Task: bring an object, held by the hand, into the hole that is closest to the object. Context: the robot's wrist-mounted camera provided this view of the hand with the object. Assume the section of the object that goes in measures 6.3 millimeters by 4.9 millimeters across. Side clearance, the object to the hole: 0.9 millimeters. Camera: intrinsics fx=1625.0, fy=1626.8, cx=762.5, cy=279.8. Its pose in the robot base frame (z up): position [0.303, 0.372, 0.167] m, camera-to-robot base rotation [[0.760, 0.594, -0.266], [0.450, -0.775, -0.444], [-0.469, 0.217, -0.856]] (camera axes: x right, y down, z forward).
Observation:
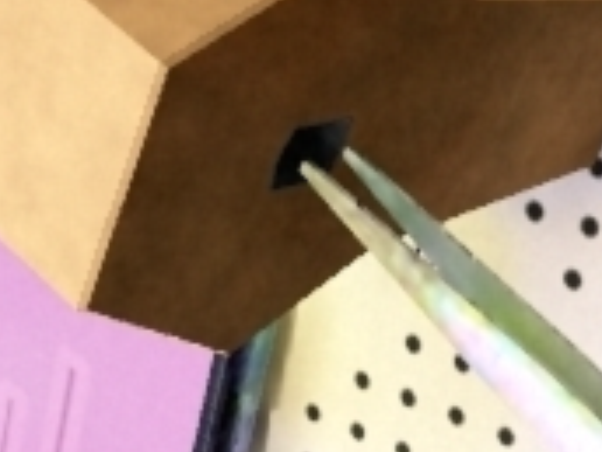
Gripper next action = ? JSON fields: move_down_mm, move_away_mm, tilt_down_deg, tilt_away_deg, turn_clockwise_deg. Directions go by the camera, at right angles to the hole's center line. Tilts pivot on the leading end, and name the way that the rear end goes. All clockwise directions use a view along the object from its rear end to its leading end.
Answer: {"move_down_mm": 0.6, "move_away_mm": 0.3, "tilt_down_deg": -5, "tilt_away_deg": -6, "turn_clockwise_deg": 5}
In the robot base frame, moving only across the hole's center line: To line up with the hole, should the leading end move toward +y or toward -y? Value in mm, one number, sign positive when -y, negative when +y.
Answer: +0.7
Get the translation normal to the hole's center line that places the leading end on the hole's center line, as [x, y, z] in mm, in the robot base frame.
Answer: [0.0, -0.7, 0.1]
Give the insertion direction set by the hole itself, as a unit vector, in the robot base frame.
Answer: [-1.00, 0.00, 0.00]
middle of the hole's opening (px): [310, 154]
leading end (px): [325, 157]
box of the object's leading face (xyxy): [296, 143, 352, 171]
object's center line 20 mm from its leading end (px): [475, 310]
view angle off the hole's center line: 60°
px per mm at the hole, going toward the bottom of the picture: 11.1
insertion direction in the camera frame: [-0.76, -0.59, 0.27]
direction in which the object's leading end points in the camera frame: [-0.71, -0.69, 0.17]
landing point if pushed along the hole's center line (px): [314, 147]
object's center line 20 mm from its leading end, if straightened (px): [483, 289]
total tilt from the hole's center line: 8°
